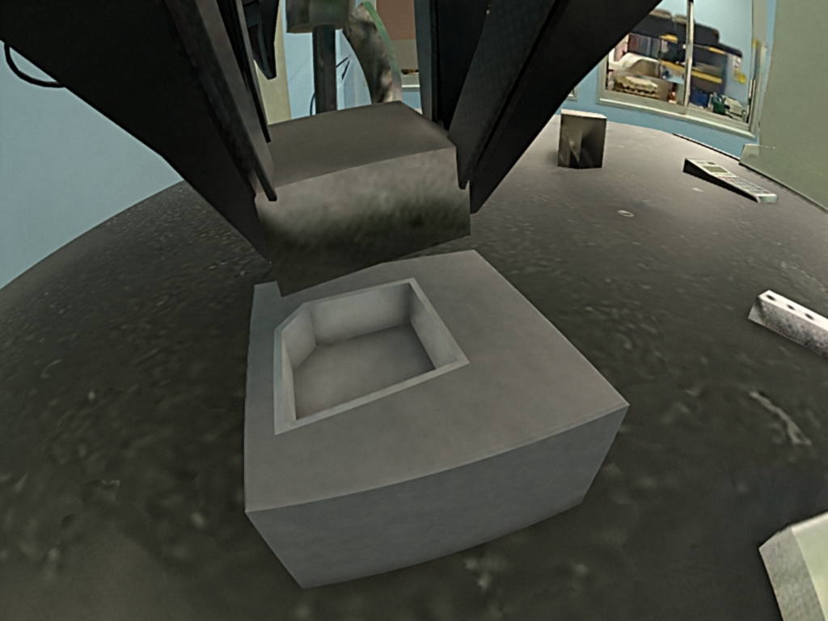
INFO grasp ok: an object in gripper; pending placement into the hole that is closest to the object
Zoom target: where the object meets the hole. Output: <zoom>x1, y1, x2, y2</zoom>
<zoom>120, 0, 630, 510</zoom>
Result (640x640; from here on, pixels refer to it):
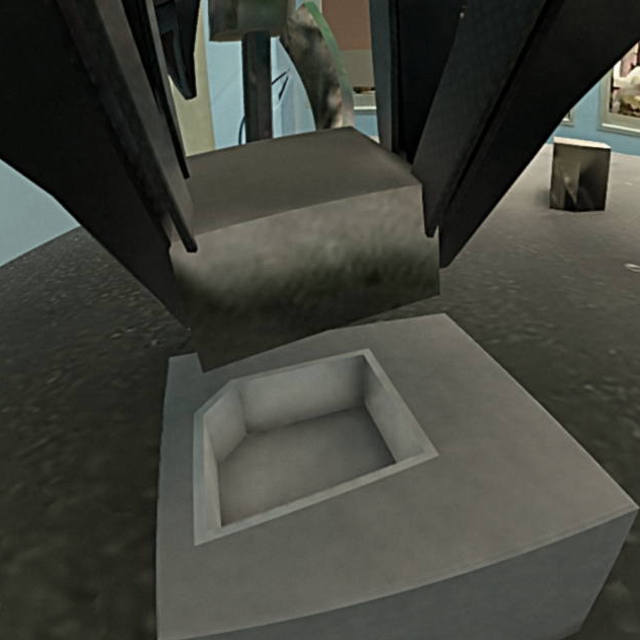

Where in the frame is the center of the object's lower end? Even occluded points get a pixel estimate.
[306, 284]

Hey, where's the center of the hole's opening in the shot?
[300, 424]

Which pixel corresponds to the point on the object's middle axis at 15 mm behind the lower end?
[292, 189]

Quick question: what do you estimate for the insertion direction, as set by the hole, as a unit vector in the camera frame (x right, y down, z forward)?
[0.02, 0.84, 0.54]

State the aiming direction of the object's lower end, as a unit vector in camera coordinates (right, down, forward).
[0.08, 0.82, 0.57]

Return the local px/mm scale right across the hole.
5.6

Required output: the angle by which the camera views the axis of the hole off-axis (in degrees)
54

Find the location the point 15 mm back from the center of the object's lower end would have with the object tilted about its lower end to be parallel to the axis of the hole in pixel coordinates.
[299, 188]

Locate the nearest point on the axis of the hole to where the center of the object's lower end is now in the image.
[284, 287]

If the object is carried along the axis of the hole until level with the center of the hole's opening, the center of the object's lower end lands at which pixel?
[318, 421]

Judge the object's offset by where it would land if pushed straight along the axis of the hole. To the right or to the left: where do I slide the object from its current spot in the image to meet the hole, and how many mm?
To the left, 3.3 mm

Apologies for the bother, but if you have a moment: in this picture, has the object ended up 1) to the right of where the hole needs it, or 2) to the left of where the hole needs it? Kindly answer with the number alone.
1

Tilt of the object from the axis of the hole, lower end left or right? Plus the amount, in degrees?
4° right

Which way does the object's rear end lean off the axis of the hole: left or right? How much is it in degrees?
4° left

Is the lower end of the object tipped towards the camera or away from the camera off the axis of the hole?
Away

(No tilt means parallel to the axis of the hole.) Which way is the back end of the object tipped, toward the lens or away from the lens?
Toward the lens
